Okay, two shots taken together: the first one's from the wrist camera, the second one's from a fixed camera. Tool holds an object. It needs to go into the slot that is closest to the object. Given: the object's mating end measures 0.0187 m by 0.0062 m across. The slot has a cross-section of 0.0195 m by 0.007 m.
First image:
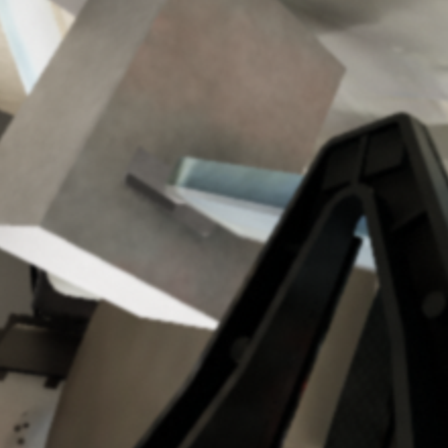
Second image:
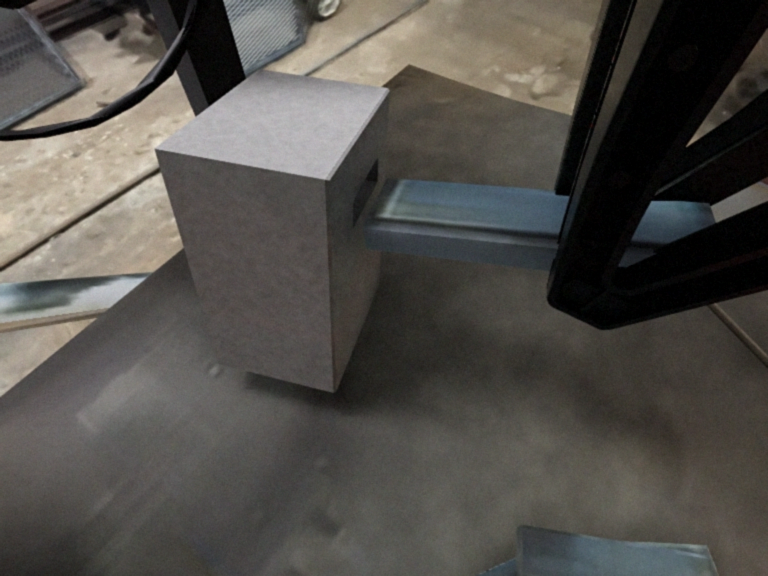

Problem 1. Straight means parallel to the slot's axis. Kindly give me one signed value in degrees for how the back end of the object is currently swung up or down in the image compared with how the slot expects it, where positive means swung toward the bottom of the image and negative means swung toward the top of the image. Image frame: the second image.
-5°

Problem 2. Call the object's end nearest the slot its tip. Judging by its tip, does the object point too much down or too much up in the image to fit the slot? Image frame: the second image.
down

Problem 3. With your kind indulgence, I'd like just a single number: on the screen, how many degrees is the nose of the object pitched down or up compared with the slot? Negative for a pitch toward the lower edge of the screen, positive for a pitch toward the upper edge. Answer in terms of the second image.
-5°

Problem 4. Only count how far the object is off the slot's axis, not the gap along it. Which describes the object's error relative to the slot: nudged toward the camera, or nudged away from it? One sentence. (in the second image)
It's nudged toward the camera.

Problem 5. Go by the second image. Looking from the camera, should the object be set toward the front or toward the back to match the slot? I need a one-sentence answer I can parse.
It should be set toward the back.

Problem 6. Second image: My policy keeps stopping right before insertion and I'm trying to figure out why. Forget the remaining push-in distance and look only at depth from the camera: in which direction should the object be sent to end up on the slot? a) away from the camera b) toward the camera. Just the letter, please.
a

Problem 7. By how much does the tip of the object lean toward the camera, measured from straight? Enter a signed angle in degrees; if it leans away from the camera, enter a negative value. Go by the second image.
-6°

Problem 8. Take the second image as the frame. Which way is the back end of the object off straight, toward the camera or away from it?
Toward the camera, by 6°.

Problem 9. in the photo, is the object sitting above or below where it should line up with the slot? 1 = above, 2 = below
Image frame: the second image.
2

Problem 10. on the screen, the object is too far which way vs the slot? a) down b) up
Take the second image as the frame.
a

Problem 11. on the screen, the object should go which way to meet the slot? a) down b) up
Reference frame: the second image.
b
